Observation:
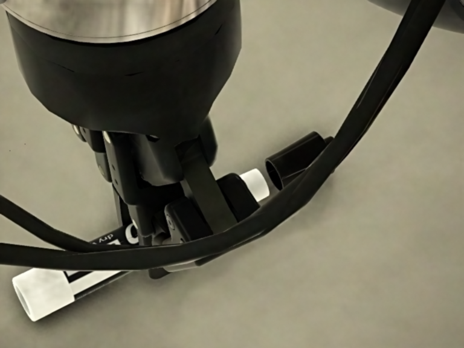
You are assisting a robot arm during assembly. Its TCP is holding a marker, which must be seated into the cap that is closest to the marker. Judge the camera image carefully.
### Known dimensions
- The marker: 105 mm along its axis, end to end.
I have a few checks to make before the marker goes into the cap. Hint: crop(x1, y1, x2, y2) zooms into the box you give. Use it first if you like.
crop(210, 130, 310, 230)
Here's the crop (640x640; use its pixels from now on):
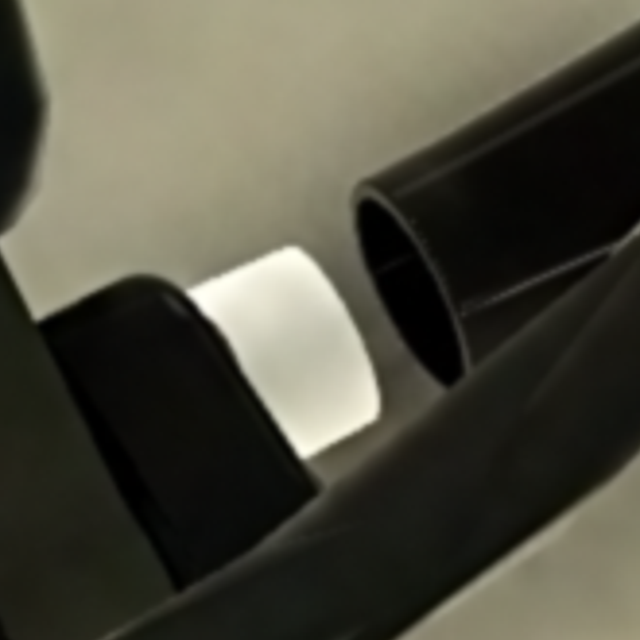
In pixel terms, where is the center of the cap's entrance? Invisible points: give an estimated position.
(410,293)
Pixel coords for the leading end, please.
(330,334)
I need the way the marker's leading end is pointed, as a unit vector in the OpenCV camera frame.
[0.87, -0.43, 0.25]
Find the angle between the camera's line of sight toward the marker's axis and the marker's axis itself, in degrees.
75°
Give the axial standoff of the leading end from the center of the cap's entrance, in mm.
6.3 mm
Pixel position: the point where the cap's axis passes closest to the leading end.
(323,336)
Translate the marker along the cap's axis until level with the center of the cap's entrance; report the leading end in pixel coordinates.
(418,291)
